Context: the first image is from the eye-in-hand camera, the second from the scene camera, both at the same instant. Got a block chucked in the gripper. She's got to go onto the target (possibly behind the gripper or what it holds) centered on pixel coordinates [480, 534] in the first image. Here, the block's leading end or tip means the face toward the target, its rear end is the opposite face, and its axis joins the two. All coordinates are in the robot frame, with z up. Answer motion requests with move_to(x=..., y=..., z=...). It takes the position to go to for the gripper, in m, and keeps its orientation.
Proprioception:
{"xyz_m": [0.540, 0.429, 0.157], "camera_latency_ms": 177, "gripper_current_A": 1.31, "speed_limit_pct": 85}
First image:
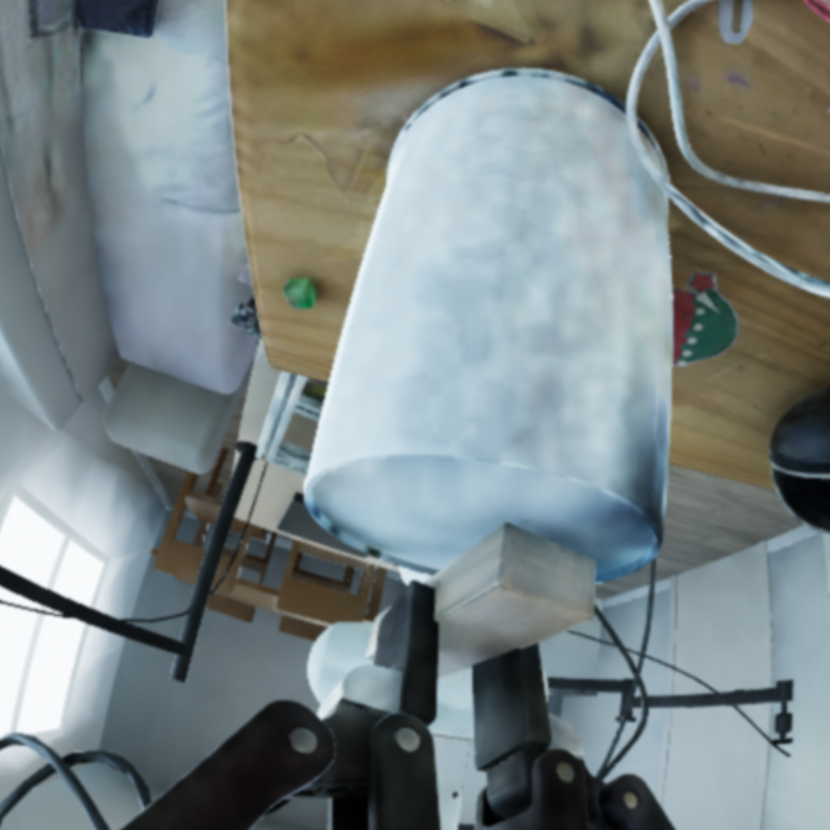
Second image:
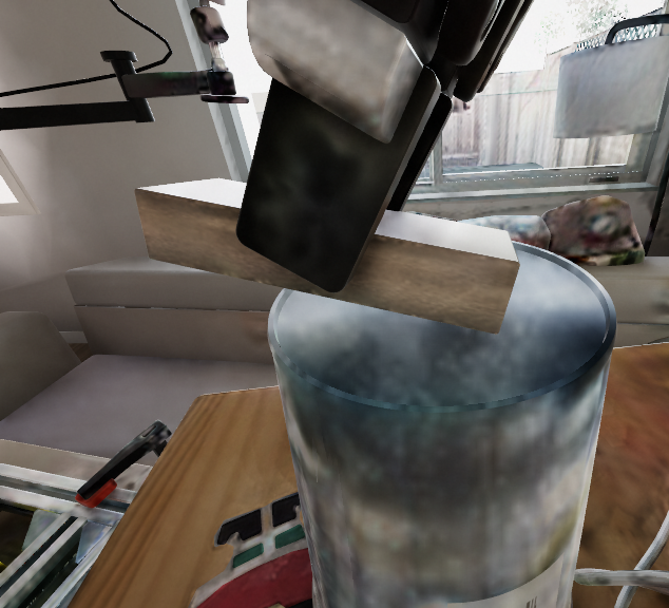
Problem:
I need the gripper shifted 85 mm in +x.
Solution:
move_to(x=0.625, y=0.429, z=0.157)
